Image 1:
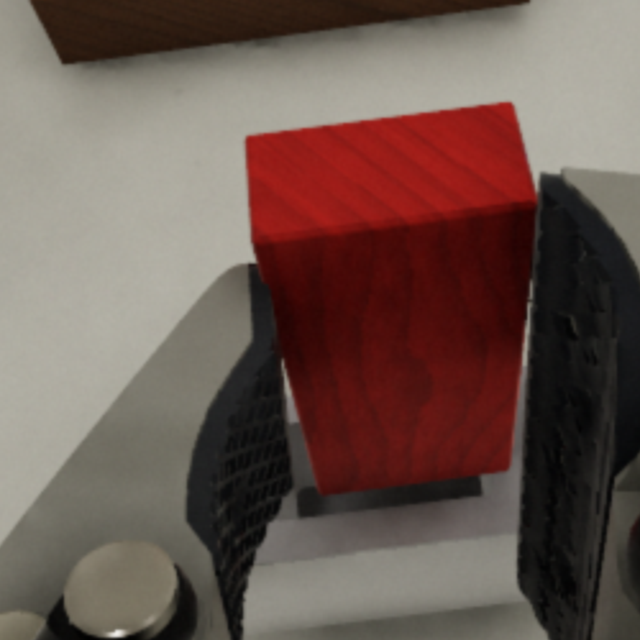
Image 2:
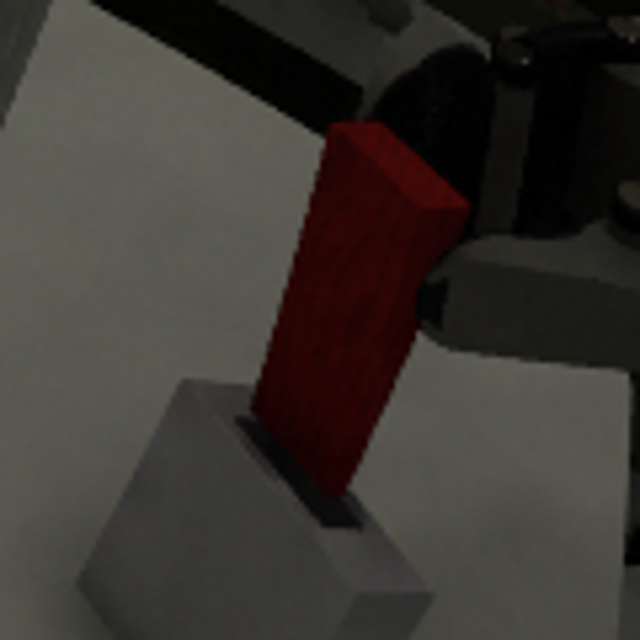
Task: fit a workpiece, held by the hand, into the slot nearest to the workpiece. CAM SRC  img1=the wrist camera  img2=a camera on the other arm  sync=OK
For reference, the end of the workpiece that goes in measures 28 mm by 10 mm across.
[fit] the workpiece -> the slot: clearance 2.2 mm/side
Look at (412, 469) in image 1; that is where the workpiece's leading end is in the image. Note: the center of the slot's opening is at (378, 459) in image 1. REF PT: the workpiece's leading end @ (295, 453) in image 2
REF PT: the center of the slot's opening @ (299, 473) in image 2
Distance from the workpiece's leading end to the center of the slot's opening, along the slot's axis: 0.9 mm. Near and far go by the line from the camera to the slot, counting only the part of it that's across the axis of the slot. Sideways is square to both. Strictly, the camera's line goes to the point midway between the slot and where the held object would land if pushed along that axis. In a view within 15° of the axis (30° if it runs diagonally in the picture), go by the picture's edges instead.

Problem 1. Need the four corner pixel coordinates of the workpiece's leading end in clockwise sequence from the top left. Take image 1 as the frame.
(315, 465), (505, 440), (511, 473), (318, 499)

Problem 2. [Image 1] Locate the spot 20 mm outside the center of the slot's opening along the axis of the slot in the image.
(368, 415)

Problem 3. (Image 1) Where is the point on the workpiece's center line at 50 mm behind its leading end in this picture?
(395, 271)

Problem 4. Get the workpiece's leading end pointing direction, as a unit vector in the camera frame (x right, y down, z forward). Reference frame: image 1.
[0.07, 0.60, 0.80]

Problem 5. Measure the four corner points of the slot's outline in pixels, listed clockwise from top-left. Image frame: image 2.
(231, 416), (277, 421), (368, 531), (322, 528)

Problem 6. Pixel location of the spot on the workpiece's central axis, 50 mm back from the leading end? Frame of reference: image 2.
(373, 243)

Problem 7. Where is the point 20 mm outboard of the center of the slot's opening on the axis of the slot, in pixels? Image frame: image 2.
(343, 393)

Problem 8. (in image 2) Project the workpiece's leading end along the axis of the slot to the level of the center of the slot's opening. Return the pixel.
(293, 457)

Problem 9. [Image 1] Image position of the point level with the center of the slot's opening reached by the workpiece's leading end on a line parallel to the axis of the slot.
(413, 471)

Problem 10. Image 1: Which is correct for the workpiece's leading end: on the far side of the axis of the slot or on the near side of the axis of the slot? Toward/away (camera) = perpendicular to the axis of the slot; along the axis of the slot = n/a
Near side

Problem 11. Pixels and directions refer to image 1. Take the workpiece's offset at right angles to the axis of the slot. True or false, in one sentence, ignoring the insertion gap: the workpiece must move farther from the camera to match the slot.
True, it must move farther from the camera.

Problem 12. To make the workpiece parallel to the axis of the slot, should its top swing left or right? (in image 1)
Left

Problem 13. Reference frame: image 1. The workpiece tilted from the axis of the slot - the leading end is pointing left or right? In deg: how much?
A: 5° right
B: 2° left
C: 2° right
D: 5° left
B

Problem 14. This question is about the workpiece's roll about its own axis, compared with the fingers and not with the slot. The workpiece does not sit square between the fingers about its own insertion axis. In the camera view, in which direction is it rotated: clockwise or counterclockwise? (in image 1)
Counterclockwise

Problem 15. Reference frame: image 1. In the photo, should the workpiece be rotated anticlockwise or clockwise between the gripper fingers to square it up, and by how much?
It should be rotated 6° clockwise between the fingers.

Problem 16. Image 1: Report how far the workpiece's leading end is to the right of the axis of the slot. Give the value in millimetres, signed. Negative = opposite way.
4.7

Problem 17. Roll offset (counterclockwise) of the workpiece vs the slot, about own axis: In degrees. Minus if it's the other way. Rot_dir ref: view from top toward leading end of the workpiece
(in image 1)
1

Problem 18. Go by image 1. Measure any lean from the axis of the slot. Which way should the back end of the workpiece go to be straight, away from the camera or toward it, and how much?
Toward the camera, 10 degrees.

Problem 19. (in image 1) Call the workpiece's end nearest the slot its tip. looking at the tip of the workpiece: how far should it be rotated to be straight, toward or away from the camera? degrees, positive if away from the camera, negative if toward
+10°
